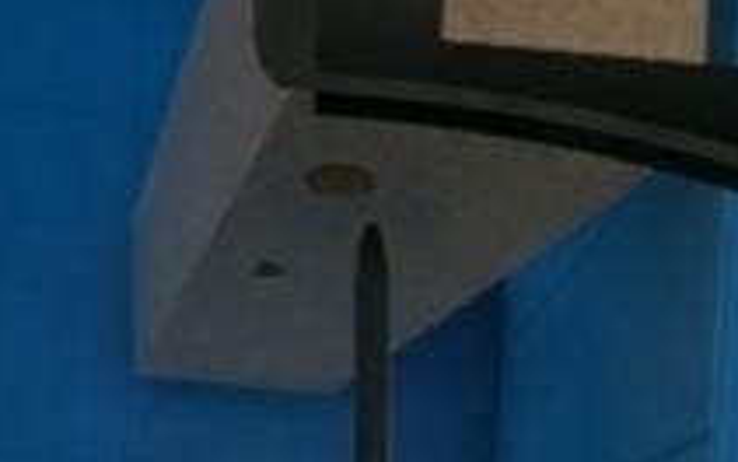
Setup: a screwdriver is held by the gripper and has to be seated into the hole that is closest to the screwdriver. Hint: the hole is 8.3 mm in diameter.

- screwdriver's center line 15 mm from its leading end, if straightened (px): (370, 361)
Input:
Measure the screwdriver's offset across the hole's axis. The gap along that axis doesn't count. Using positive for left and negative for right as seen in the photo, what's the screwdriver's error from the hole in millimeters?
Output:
-3 mm
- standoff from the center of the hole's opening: 4 mm
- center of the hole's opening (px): (340, 180)
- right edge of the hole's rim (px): (378, 182)
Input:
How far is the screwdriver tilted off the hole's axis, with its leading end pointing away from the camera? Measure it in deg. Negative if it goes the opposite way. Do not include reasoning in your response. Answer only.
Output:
-1
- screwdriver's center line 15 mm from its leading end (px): (371, 362)
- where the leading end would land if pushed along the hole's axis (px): (372, 187)
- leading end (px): (371, 224)
